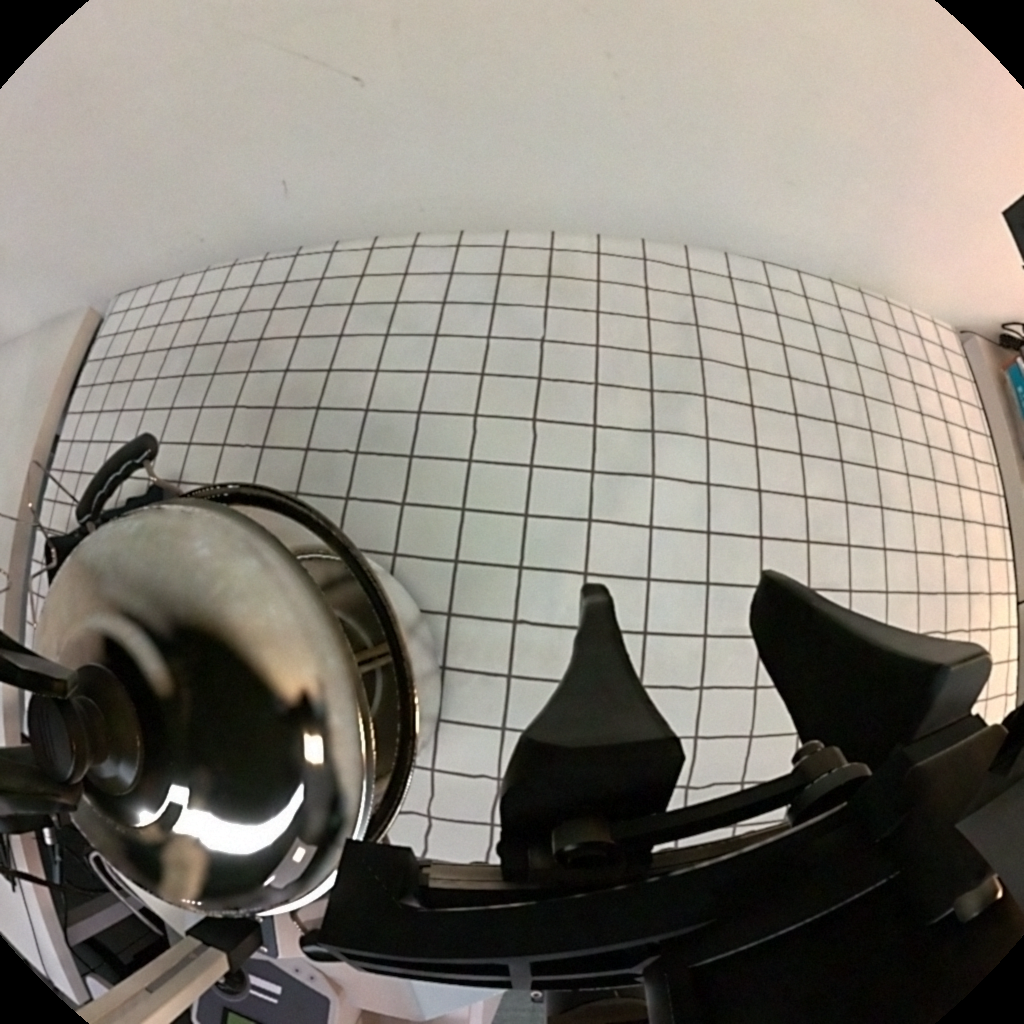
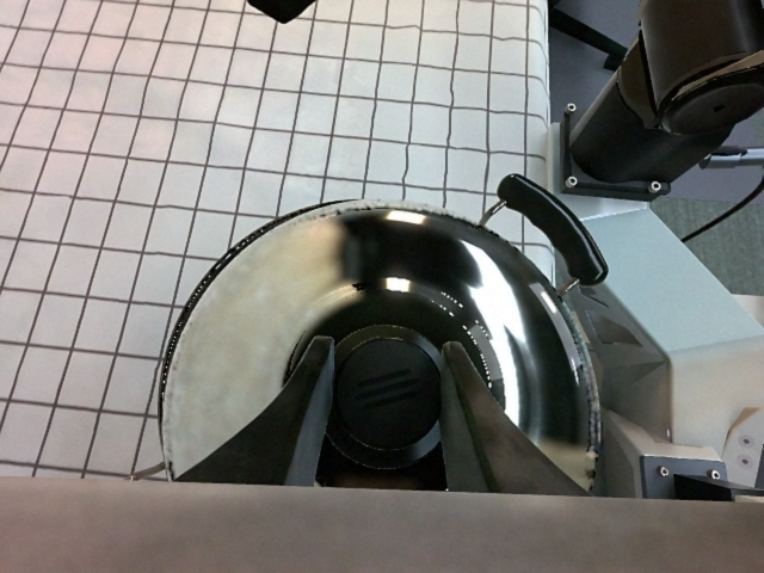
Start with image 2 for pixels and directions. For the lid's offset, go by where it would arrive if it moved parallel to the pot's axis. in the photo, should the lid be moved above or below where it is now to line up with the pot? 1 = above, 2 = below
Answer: 1
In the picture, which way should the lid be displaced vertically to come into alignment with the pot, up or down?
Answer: Up
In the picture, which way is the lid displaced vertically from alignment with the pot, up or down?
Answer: Down
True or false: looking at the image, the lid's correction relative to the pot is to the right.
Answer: False
